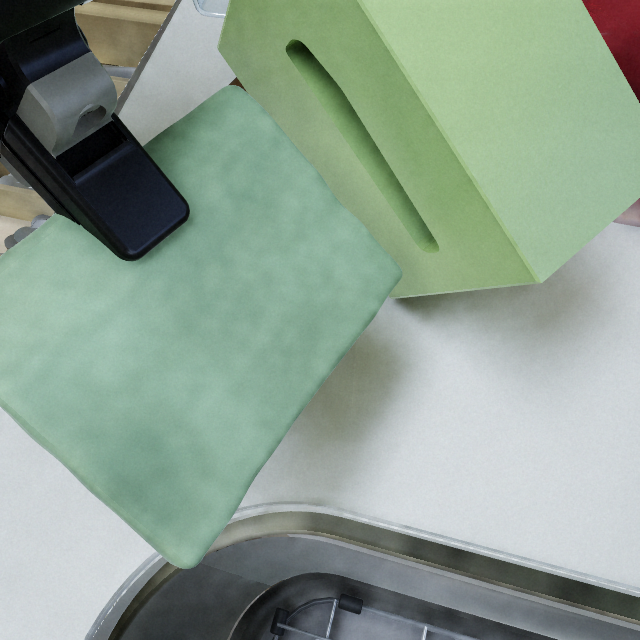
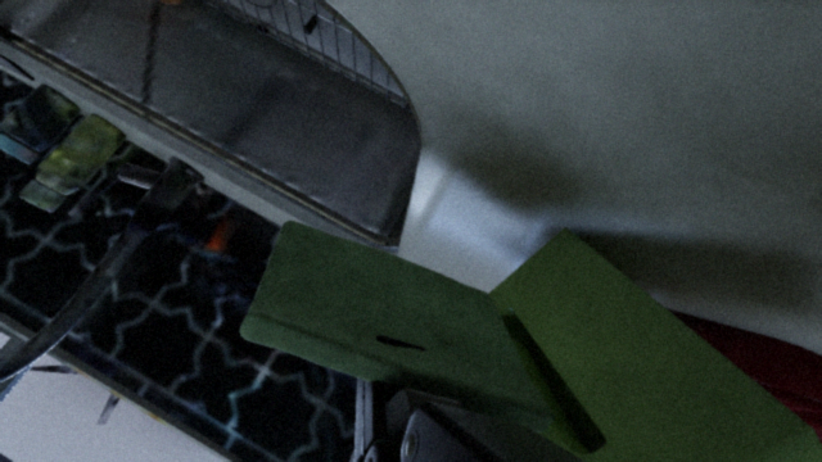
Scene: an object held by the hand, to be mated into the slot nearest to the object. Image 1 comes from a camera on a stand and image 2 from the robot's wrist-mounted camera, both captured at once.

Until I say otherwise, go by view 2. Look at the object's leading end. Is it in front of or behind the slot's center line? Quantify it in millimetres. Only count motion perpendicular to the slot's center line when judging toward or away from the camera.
0 mm
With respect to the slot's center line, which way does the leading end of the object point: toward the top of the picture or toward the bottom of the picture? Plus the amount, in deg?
Up, 16°
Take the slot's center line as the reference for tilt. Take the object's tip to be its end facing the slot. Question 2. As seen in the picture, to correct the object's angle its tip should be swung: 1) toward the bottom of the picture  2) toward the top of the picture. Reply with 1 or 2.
1
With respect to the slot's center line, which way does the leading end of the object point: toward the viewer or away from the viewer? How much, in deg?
Toward, 15°
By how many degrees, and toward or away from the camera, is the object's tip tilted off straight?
15 degrees, toward the camera.
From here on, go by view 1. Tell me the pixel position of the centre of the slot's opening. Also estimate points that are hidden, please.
[365, 148]
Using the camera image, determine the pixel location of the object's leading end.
[318, 181]
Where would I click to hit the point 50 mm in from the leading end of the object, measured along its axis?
[216, 288]
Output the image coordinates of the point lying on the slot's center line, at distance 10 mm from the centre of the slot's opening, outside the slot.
[341, 166]
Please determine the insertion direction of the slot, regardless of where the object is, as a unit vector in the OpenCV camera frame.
[0.76, -0.60, 0.23]
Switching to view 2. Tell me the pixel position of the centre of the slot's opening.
[534, 371]
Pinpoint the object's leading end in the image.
[512, 354]
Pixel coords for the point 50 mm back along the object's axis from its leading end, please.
[405, 318]
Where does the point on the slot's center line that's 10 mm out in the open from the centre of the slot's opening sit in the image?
[522, 362]
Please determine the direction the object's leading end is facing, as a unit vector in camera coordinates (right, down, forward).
[0.89, 0.36, 0.26]
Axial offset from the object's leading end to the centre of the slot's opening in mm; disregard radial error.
19 mm
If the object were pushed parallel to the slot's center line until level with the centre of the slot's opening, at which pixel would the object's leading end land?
[535, 371]
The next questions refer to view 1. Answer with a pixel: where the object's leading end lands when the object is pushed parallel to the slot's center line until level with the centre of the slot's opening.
[364, 148]
